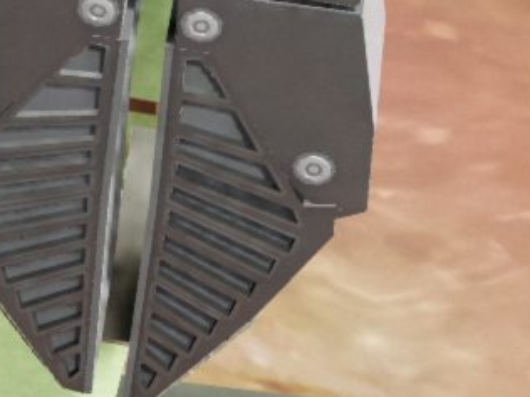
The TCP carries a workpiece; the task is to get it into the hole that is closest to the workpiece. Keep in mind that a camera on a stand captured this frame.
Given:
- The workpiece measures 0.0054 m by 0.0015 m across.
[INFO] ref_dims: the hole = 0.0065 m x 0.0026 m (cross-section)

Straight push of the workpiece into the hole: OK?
No. Tilt the workpiece's back end 15.7 degrees towards the camera, pivoting on its leading end. Shift the workpiece 2.6 mm left and 0.7 mm towards the camera. Then push it straight in.

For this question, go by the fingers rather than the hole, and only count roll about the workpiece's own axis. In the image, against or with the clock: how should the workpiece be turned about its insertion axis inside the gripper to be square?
against the clock

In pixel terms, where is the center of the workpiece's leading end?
(149, 130)

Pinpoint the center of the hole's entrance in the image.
(135, 105)

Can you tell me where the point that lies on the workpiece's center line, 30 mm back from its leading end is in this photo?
(121, 309)

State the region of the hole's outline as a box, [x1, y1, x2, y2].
[113, 95, 158, 114]

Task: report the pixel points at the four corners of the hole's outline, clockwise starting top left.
(115, 95), (158, 103), (155, 114), (113, 107)

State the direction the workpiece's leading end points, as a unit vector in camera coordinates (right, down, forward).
[0.11, -0.85, 0.51]

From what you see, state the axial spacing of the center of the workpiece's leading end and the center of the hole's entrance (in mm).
4.1 mm

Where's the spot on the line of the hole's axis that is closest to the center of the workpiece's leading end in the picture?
(133, 124)

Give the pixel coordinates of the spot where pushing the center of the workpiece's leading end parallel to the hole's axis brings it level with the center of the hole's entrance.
(152, 110)
